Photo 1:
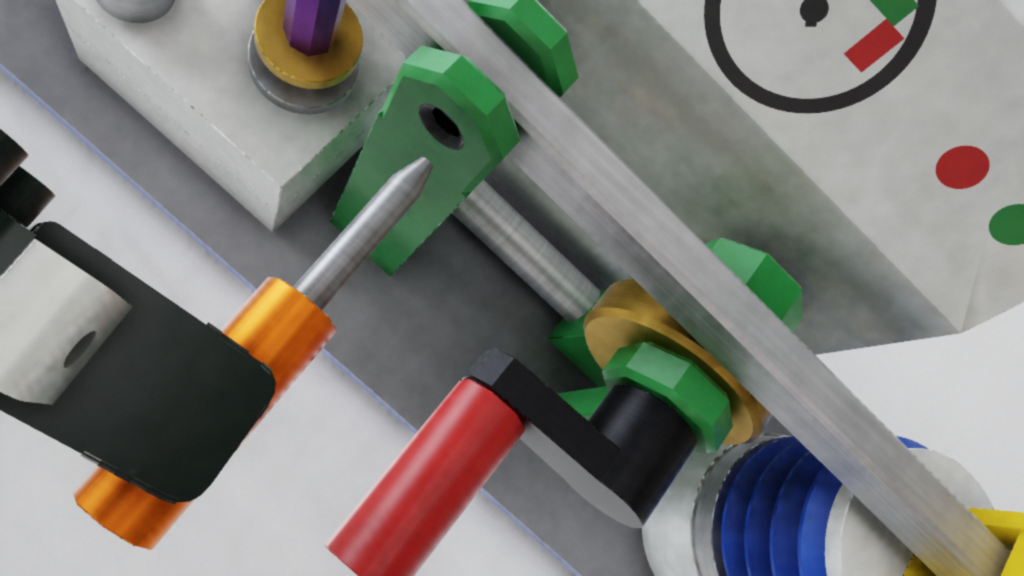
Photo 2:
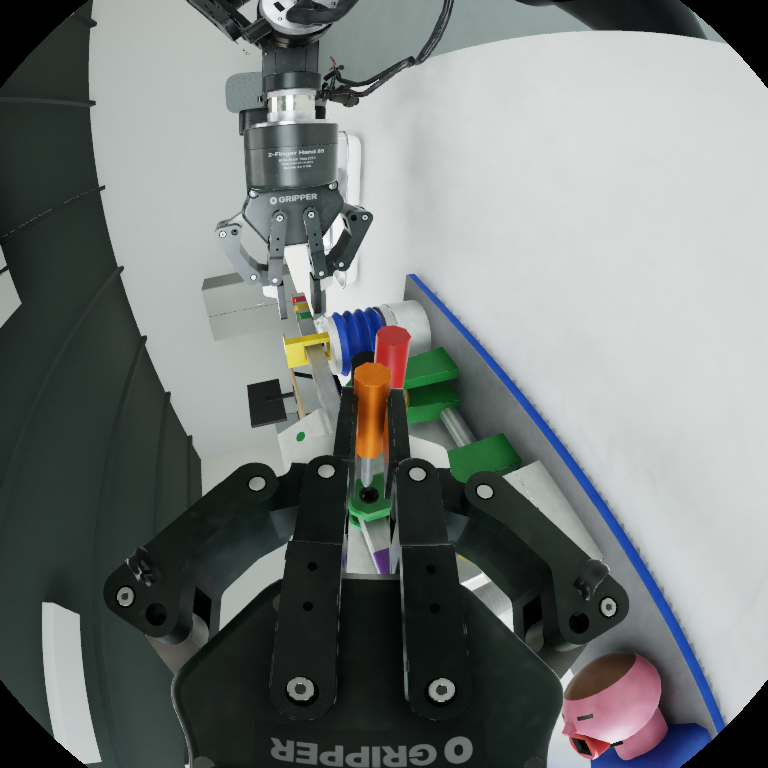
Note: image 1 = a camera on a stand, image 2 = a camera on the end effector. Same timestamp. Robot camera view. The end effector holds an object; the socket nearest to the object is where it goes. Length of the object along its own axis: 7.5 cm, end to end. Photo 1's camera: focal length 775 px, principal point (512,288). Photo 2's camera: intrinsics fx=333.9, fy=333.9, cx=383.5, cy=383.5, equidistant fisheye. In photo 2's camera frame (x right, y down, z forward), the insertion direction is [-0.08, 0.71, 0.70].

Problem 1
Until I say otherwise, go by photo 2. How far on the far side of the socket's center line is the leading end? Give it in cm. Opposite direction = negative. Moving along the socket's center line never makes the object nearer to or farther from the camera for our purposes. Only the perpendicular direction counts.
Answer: +0.22
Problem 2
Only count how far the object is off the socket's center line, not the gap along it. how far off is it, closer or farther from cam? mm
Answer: farther, 2.2 mm
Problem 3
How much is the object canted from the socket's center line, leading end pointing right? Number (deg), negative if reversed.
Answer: +0.5
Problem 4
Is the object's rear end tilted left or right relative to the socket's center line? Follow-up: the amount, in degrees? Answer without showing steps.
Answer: 0.5° left
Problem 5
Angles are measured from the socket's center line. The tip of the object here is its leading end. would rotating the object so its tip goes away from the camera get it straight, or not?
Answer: yes
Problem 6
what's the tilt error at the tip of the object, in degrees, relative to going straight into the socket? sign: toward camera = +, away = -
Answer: +3.2°
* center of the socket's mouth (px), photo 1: (441,127)
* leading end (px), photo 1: (426,162)
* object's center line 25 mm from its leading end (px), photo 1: (335,266)
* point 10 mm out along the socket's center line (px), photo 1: (405,163)
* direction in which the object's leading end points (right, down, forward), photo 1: [0.57, -0.75, 0.34]
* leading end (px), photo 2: (366,484)
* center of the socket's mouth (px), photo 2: (369,495)
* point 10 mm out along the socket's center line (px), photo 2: (369,486)
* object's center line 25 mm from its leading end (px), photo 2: (367,457)
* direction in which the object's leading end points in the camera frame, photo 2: [-0.07, 0.75, 0.66]
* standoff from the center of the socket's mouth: 0.74 cm
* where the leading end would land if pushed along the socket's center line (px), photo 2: (365,491)
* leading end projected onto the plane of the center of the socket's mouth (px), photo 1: (453,136)
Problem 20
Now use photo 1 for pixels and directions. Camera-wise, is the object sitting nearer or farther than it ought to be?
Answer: nearer
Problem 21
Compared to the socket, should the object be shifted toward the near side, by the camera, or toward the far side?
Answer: Toward the far side, 1.0 mm.
